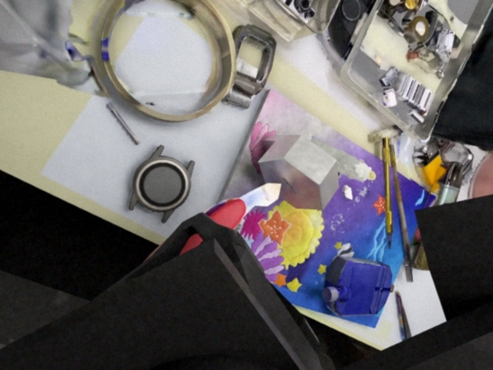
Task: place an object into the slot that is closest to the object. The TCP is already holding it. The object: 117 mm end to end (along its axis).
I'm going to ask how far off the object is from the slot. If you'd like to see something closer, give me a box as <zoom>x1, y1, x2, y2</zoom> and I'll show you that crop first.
<zoom>210, 150, 320, 260</zoom>
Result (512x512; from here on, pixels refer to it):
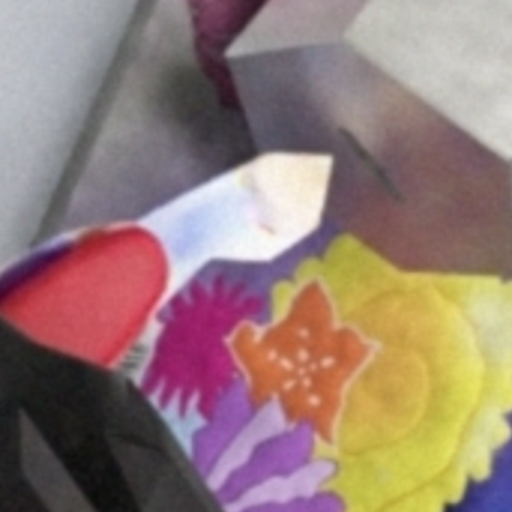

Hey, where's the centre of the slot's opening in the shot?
x=373, y=166

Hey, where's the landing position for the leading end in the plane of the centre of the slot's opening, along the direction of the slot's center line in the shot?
x=340, y=145

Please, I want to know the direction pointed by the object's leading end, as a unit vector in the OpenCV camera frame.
[0.74, -0.54, 0.39]

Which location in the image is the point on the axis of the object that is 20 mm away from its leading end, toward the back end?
x=231, y=234

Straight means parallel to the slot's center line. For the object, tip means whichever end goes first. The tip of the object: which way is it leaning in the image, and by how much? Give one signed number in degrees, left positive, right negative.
-13°

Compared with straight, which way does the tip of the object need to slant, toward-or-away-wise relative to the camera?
Toward the camera

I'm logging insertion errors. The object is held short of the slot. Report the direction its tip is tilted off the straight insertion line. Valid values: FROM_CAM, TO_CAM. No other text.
FROM_CAM

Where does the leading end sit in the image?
x=332, y=156

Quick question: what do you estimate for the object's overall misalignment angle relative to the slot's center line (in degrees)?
13
